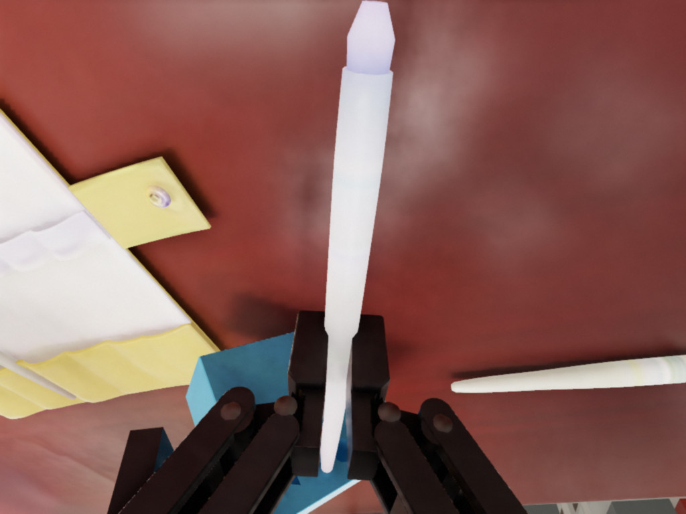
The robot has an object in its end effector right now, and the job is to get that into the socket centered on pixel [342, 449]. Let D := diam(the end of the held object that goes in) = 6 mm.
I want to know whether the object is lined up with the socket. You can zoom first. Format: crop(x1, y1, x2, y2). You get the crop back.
crop(270, 374, 410, 514)
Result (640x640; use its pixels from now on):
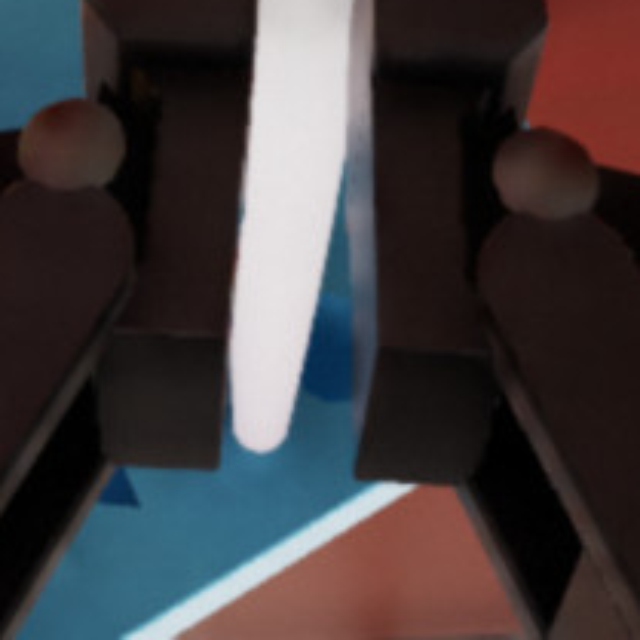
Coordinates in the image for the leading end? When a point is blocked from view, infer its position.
(260, 429)
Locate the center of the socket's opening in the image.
(329, 346)
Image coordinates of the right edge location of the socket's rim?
(377, 354)
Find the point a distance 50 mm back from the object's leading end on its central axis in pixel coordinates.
(293, 106)
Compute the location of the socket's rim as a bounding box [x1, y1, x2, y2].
[281, 292, 377, 402]
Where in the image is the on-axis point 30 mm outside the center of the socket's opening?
(490, 197)
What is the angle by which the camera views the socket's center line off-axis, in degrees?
31.2°
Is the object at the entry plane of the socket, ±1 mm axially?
Yes
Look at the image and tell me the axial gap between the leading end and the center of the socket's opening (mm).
0 mm
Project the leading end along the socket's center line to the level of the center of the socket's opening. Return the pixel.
(257, 431)
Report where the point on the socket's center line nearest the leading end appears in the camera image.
(331, 344)
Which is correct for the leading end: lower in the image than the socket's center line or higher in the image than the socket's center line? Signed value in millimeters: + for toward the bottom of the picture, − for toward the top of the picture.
8
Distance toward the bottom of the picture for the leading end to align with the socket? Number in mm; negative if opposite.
-8
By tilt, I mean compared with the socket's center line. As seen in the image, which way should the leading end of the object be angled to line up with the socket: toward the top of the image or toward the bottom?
top
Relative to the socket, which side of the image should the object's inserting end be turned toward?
Left
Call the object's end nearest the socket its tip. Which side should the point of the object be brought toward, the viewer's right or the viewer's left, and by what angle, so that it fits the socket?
The viewer's left, 19.7°
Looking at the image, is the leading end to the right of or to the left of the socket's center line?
Left
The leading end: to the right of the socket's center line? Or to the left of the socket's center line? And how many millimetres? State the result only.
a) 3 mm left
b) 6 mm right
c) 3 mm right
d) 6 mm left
d
